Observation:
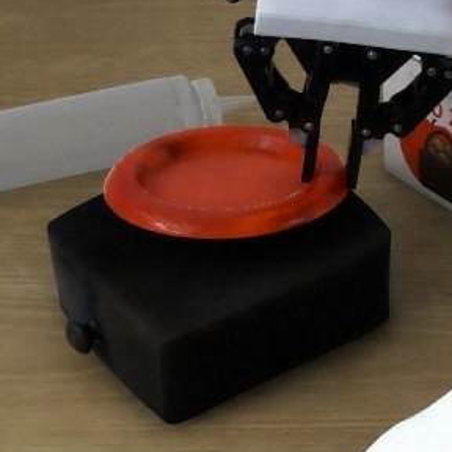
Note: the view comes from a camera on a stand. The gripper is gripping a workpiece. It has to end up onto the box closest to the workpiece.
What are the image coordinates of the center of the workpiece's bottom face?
[227, 186]
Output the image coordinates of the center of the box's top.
[219, 227]
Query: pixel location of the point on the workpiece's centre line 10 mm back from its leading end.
[226, 170]
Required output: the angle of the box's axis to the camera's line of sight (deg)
51°
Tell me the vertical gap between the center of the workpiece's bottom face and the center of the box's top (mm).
17 mm
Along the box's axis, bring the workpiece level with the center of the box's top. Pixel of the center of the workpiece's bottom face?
[228, 208]
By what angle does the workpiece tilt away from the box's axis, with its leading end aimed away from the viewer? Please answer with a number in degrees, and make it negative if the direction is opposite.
-13
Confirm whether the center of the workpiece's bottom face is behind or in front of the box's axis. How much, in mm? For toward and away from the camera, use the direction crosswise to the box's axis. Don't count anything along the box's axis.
Behind, 17 mm
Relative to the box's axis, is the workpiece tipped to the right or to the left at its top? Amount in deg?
Right, 1°
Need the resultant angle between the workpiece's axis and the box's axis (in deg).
13°
